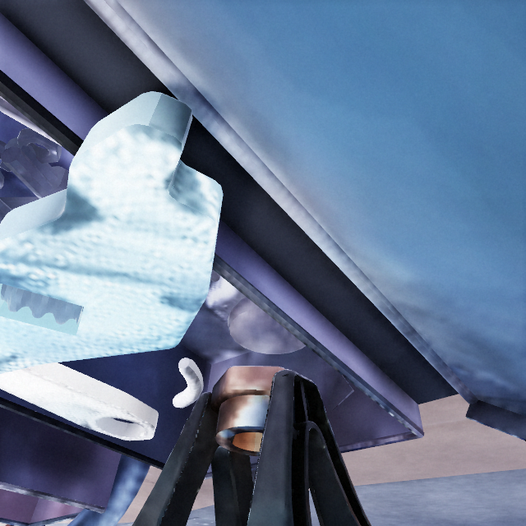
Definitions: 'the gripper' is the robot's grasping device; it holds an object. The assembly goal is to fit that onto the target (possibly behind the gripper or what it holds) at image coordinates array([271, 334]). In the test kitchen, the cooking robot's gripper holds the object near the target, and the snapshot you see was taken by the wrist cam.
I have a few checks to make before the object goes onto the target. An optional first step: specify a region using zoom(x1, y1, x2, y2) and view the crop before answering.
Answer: zoom(140, 160, 430, 450)
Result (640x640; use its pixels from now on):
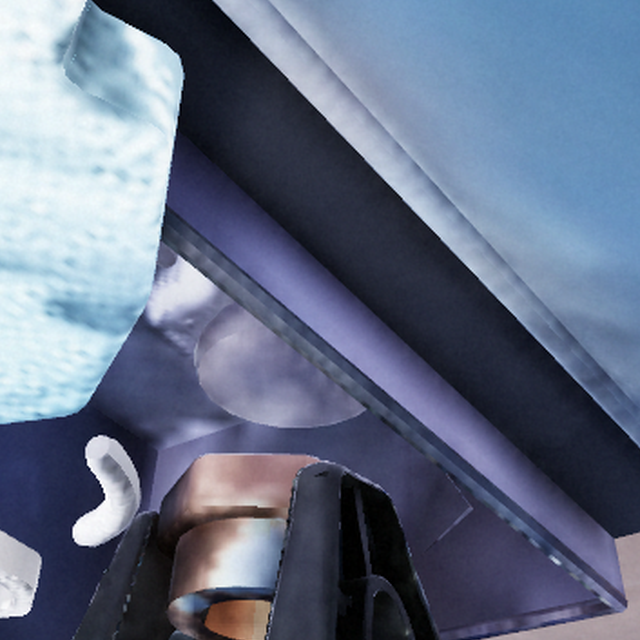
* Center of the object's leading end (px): (268, 497)
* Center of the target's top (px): (290, 385)
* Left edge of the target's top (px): (196, 378)
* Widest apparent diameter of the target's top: 188 px
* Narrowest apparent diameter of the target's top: 103 px
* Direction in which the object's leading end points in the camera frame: [0.07, -0.74, 0.67]
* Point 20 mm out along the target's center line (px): (283, 502)
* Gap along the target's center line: 25.9 mm
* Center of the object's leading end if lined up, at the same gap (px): (281, 541)
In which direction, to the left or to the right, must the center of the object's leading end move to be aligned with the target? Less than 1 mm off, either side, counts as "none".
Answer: Right
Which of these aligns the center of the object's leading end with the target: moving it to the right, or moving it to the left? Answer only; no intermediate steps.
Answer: Right
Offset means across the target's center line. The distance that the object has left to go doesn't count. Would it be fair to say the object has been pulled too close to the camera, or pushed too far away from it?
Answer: pulled
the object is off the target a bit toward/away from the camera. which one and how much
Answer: toward, 13.2 mm
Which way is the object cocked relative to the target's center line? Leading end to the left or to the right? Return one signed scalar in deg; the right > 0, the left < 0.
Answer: 1
